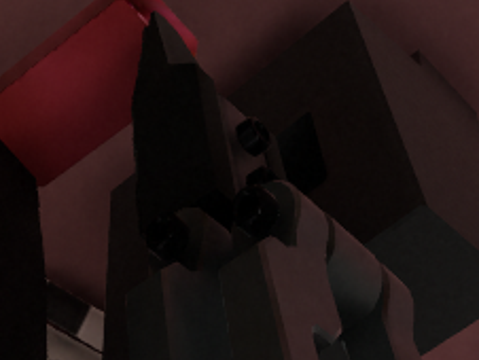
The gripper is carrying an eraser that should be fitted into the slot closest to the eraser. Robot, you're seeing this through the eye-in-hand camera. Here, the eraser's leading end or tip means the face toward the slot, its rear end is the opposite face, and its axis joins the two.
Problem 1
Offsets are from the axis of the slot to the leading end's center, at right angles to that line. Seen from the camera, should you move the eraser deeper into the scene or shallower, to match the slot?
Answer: Deeper
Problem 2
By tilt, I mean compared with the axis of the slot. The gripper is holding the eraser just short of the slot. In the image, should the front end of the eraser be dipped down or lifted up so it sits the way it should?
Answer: up
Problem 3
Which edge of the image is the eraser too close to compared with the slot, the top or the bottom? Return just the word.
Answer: bottom
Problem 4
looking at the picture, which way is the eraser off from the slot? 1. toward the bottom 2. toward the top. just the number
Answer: 1
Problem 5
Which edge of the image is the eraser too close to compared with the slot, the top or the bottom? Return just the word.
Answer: bottom
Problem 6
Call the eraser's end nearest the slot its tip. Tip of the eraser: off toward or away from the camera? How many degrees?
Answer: Toward, 9°
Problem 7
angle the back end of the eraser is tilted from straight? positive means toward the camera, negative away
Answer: -9°
